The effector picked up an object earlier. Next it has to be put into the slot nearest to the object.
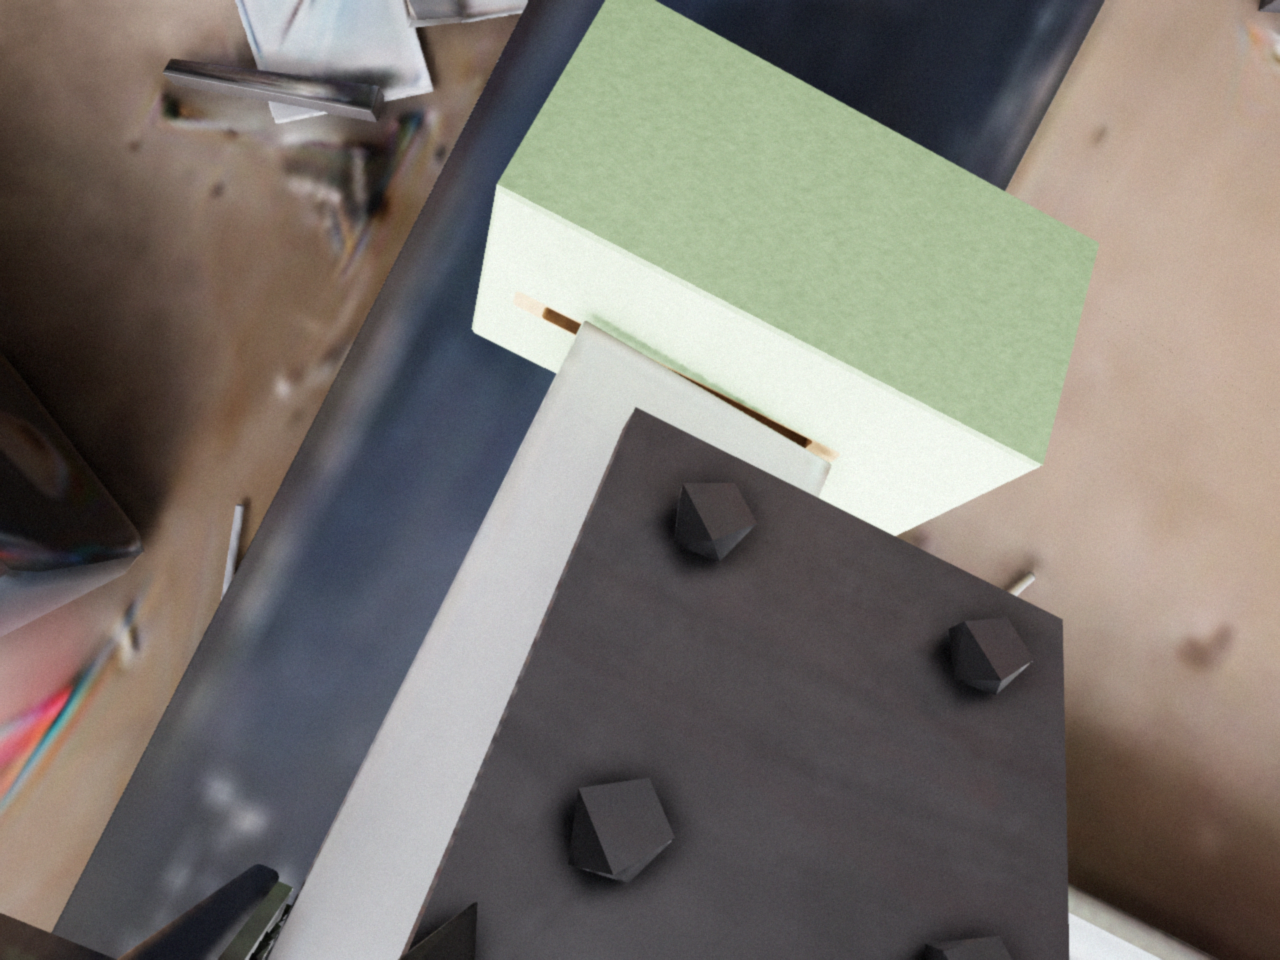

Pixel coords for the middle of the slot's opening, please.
(678, 379)
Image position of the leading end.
(712, 390)
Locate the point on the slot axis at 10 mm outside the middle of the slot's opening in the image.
(651, 438)
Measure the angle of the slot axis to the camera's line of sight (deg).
61.7
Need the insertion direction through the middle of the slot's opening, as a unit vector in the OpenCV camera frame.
[0.38, -0.85, 0.37]
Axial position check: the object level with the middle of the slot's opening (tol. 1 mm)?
yes
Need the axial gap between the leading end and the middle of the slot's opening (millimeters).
0.8
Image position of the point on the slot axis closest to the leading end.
(676, 384)
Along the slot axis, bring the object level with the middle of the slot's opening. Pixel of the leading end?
(714, 386)
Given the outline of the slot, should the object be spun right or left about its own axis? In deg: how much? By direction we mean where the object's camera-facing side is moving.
6.5 degrees left
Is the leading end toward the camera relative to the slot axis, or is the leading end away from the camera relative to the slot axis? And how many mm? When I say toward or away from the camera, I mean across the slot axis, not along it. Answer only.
2.4 mm toward
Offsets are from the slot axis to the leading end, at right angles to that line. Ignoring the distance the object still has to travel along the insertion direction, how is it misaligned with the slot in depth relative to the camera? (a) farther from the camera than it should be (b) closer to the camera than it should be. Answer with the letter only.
b
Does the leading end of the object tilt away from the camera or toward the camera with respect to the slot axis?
toward
